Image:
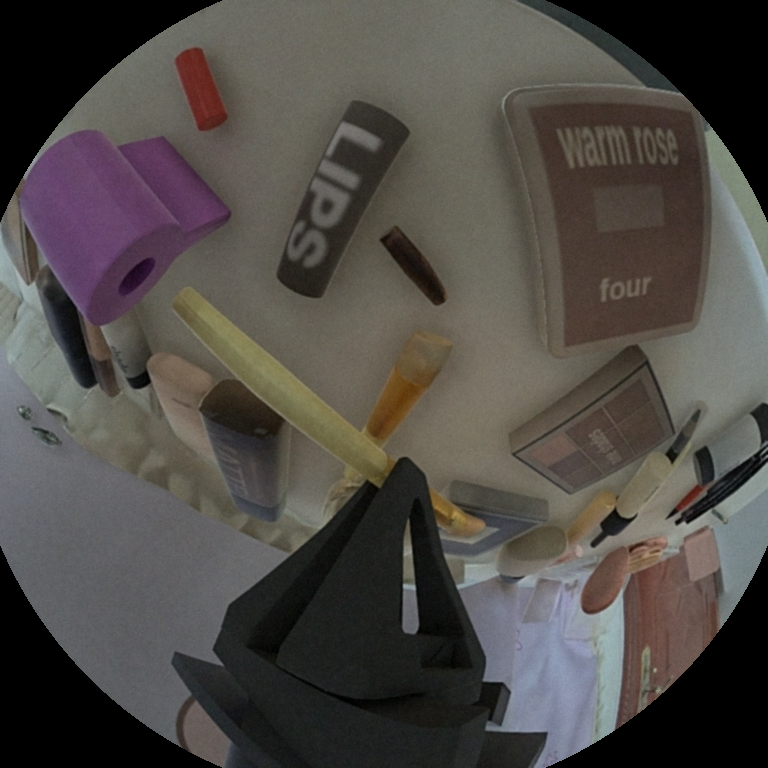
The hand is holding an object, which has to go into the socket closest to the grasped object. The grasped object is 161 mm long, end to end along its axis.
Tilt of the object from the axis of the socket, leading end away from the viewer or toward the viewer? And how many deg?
Toward, 1.9°

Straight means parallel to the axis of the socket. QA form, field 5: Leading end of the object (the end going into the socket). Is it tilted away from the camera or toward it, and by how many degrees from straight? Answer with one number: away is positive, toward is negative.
-1.9°

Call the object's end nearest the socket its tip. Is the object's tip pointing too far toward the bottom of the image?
Yes

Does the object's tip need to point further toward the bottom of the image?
No

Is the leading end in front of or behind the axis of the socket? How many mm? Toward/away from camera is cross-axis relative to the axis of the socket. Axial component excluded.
Behind, 3 mm

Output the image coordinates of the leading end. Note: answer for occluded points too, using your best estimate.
(178, 295)

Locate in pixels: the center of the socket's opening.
(136, 276)

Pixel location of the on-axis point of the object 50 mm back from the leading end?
(314, 415)

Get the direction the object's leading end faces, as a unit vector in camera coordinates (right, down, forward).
[-0.61, -0.62, -0.50]

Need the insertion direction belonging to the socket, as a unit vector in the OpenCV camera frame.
[-0.59, -0.66, -0.46]

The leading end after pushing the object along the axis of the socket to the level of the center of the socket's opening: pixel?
(153, 266)

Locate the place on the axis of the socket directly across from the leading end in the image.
(163, 307)
